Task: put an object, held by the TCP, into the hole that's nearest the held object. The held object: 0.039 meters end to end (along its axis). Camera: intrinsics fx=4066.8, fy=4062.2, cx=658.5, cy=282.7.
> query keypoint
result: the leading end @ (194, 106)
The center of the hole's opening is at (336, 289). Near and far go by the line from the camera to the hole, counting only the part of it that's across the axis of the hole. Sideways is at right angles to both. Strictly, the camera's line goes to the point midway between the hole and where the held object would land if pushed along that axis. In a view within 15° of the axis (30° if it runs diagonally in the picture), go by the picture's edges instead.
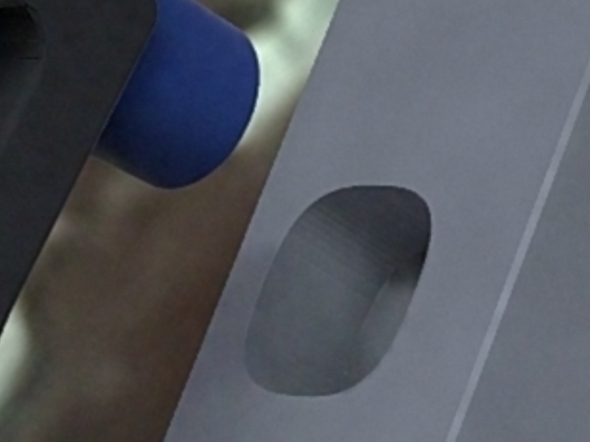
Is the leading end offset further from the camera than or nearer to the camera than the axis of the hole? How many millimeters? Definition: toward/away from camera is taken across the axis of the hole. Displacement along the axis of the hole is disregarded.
nearer, 1.5 mm

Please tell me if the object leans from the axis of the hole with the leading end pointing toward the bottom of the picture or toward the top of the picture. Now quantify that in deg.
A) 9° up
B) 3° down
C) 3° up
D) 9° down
C

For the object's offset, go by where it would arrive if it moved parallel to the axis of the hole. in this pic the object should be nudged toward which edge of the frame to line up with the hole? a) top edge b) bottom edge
b

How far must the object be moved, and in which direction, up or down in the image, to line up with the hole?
7.0 mm down

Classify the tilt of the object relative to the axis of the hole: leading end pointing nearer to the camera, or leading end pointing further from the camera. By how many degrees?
further, 6°

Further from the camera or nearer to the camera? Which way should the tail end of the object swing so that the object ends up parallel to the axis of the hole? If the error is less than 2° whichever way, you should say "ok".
further

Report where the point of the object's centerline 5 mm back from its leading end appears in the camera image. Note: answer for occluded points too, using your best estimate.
(155, 85)

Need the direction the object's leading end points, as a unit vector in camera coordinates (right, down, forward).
[0.60, 0.34, 0.73]

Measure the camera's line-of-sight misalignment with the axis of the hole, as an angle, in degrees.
53°

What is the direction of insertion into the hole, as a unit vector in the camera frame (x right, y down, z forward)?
[0.63, 0.43, 0.65]

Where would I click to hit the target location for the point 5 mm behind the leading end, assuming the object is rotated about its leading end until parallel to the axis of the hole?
(154, 80)

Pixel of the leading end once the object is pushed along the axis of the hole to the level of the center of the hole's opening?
(385, 230)
